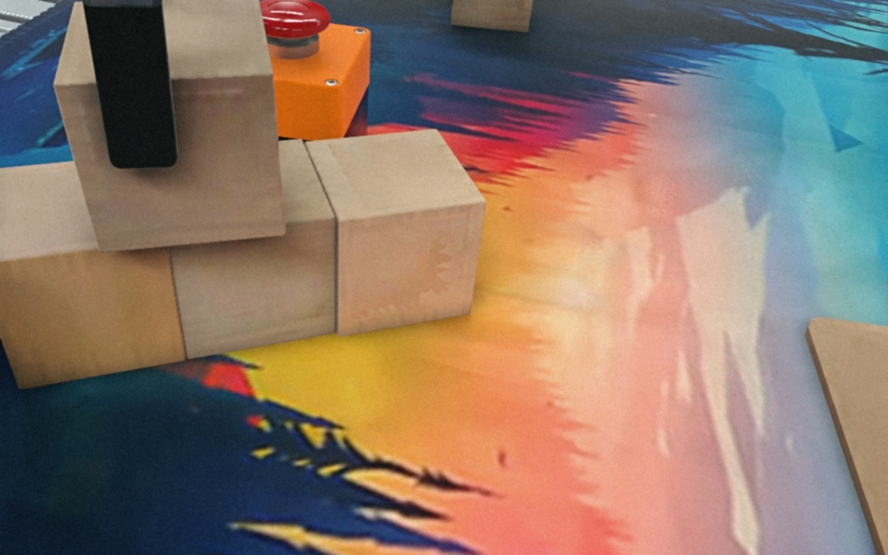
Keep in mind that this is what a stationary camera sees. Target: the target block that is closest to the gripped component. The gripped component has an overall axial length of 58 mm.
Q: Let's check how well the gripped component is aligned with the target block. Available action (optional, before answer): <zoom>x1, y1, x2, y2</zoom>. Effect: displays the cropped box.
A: <zoom>30, 0, 520, 490</zoom>
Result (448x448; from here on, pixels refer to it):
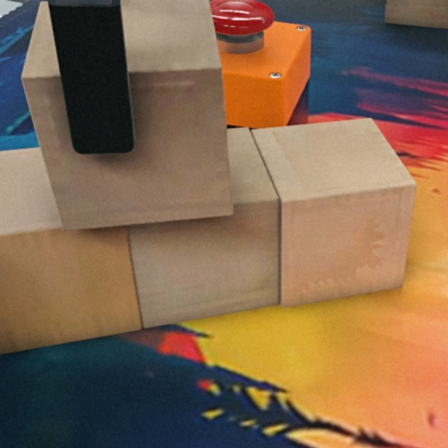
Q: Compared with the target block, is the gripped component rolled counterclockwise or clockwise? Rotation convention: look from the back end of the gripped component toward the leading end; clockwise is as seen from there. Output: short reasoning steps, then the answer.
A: Across its leading end, its midline runs from [68, 184] to [226, 171]
Matched to the target block, that would run from [68, 188] to [225, 167]
So it's rolled about 6° clockwise
So: clockwise
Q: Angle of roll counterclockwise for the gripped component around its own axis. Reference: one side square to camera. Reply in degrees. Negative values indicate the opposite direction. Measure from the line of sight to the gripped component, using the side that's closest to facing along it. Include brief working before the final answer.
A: Across its leading end, its midline runs from [68, 184] to [226, 171]
Square to the camera, that would run from [68, 187] to [225, 168]
So it's rolled about 4° clockwise
So: -4
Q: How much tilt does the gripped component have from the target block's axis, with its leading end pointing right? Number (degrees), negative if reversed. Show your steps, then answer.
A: Leading end at [149, 177]
50 mm back along its center line: [129, 55]
If it were straight, that would be at [132, 54]
The difference has a component of 3.6 px left
At about 3.08 px/mm, that's 3.6 / 3.08 = 1.2 mm
Its back end leans asin(1.2 / 50) = 1° that way, so its leading end points right
So: 1
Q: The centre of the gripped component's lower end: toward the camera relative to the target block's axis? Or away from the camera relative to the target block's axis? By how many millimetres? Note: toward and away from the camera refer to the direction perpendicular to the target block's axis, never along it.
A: toward, 16.0 mm
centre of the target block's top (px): [192, 167]
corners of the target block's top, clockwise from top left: [112, 139], [248, 125], [280, 198], [124, 218]
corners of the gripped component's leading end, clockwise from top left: [73, 143], [220, 133], [233, 216], [62, 232]
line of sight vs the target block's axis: 58°
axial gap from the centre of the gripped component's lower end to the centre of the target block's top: 6.8 mm
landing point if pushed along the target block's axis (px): [151, 192]
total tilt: 2°
